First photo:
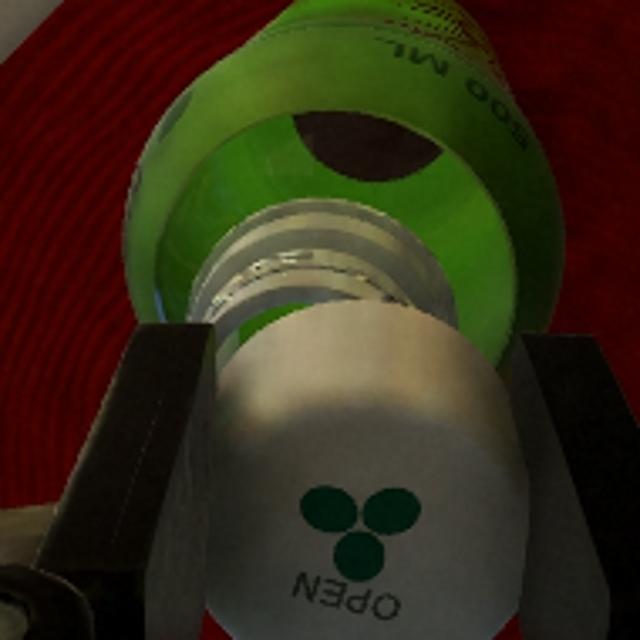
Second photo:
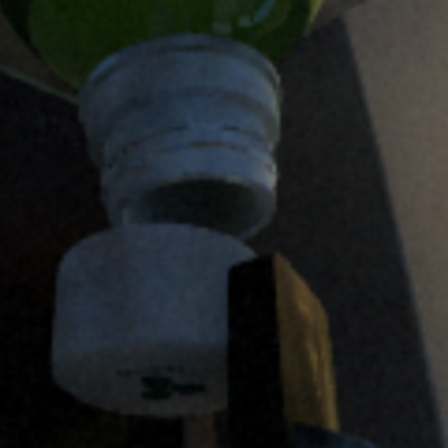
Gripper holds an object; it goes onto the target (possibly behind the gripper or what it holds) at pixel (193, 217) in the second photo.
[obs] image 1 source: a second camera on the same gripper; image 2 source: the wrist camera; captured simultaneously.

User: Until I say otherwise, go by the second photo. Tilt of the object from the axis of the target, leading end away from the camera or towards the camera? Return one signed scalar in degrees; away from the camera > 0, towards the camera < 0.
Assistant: 4
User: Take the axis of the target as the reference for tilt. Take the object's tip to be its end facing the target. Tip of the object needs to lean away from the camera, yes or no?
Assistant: No
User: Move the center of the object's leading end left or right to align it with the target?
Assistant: Right
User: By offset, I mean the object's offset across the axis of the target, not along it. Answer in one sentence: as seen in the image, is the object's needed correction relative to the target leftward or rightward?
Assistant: Its needed correction is rightward.
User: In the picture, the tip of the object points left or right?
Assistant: right
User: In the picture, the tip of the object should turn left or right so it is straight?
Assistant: left
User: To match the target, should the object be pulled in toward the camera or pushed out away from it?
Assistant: Pulled in
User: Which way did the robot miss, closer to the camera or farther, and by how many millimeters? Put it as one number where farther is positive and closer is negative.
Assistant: +2.1 mm
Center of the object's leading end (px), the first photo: [358, 437]
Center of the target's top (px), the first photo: [305, 400]
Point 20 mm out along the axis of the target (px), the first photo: [284, 492]
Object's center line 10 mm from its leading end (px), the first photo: [359, 497]
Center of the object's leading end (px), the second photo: [161, 272]
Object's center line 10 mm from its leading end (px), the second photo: [160, 335]
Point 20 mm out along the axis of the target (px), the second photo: [207, 343]
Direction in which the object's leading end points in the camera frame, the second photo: [0.01, -0.78, 0.62]
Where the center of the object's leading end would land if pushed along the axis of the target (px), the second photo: [157, 227]
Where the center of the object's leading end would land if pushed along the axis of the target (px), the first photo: [362, 406]
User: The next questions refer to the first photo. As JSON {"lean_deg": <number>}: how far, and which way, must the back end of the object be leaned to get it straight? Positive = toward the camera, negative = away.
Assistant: {"lean_deg": 5}
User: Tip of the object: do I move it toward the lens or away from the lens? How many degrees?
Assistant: Away from the lens, 5°
